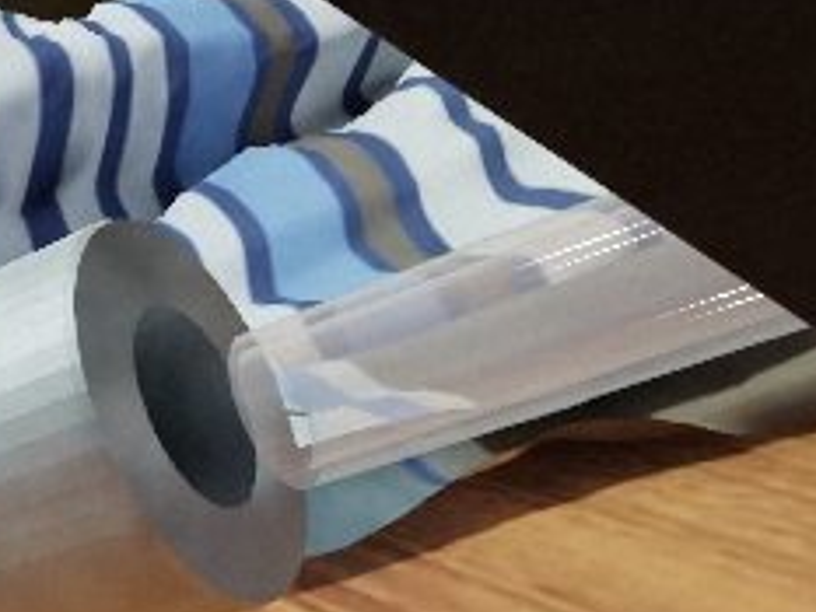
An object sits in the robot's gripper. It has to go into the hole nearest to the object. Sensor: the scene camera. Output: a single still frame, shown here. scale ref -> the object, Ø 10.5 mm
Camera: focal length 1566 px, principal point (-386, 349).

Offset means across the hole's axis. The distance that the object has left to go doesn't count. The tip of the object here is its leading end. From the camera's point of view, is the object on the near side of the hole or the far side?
The far side.

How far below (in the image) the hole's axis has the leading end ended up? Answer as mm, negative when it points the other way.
2.0

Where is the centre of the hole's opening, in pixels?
(196, 404)

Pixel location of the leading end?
(275, 410)

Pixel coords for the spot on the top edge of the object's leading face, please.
(241, 334)

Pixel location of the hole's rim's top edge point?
(154, 304)

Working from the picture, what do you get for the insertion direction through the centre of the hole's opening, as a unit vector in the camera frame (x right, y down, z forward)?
[-0.65, 0.35, 0.68]

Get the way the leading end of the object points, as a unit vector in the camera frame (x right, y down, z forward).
[-0.65, 0.36, 0.67]

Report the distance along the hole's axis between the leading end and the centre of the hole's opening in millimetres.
2.3 mm

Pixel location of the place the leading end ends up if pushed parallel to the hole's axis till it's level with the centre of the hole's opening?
(241, 422)

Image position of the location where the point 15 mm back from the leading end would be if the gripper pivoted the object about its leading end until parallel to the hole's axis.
(518, 326)
